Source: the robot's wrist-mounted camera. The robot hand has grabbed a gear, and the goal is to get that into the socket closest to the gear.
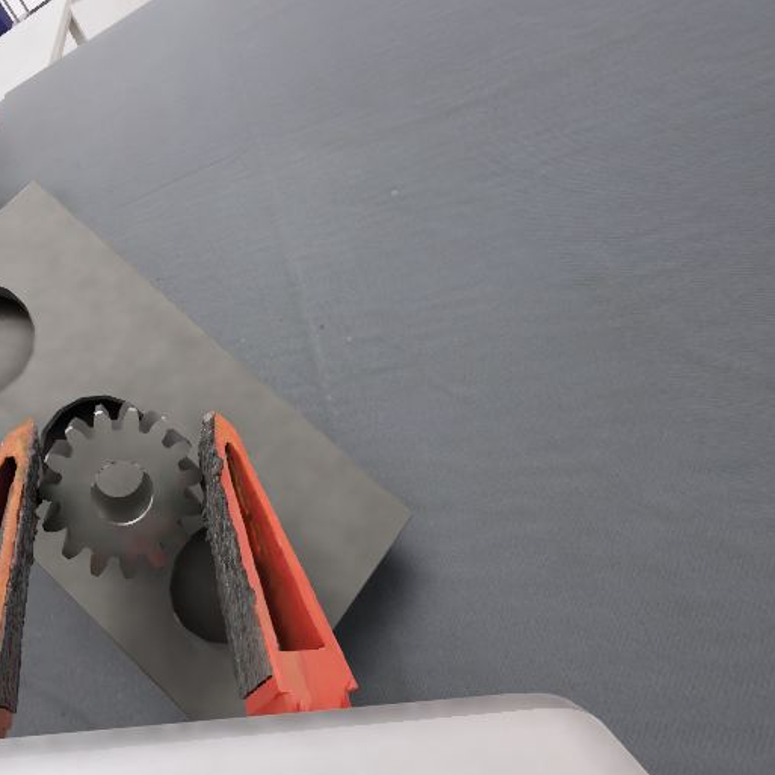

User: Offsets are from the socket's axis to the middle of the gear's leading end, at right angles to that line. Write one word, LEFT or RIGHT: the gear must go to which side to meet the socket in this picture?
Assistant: LEFT
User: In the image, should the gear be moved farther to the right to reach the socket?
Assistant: No
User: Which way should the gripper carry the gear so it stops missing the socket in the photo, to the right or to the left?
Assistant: It should carry it to the left.
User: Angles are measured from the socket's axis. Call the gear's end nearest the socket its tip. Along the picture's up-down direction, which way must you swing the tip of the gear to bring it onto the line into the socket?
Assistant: Downward
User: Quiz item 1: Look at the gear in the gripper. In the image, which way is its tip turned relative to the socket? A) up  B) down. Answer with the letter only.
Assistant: A
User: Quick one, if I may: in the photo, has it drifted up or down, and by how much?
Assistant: Down, 3 mm
